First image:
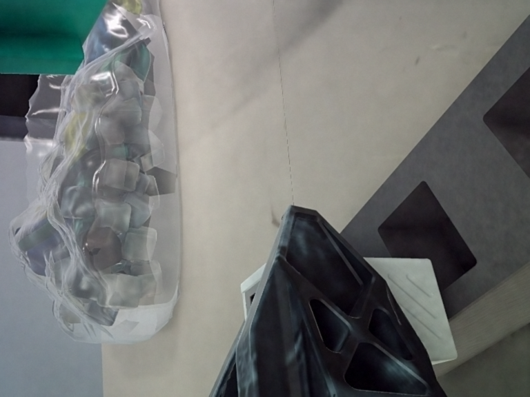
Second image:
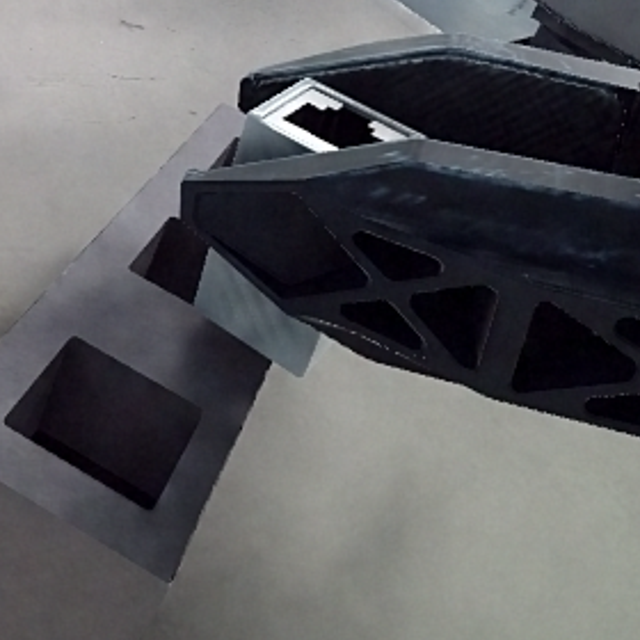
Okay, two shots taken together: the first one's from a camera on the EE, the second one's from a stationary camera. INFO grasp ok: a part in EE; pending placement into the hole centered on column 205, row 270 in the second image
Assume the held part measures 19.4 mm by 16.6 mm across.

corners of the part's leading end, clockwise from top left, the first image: x=382, y=282, x=432, y=257, x=460, y=358, x=404, y=372
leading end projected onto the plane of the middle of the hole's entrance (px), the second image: x=262, y=334
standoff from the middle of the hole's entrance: 0.40 cm
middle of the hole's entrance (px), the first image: x=421, y=244
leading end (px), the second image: x=272, y=316
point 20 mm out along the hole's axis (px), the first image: x=349, y=248
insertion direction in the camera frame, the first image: [0.86, 0.01, 0.51]

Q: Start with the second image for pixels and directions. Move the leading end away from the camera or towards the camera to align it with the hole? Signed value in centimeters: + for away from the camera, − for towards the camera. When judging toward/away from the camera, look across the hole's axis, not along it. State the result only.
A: +0.75

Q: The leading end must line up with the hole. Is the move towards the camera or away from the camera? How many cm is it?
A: away, 0.75 cm
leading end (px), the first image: x=417, y=316

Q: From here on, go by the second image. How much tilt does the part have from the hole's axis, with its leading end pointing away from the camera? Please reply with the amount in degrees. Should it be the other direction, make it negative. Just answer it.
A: +3

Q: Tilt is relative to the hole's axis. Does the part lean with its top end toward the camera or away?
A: toward
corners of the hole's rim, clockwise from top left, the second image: x=171, y=214, x=277, y=272, x=245, y=334, x=126, y=268
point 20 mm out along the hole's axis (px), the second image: x=250, y=175
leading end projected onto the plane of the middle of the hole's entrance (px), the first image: x=431, y=314

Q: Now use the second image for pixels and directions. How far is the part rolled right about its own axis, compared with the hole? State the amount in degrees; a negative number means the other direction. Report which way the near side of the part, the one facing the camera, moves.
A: -13

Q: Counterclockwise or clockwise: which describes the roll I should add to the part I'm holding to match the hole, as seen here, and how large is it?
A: Counterclockwise, 13°.
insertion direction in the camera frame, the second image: [-0.33, 0.79, 0.52]

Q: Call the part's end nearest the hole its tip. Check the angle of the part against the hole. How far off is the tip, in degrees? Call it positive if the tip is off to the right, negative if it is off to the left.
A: +7°

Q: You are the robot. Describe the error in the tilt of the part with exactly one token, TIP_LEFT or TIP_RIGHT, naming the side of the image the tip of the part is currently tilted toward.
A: TIP_RIGHT

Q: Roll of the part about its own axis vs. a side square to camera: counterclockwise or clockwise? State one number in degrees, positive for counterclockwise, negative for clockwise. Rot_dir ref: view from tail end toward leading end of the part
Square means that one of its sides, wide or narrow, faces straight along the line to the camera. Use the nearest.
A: -18
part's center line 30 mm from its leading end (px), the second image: x=329, y=155
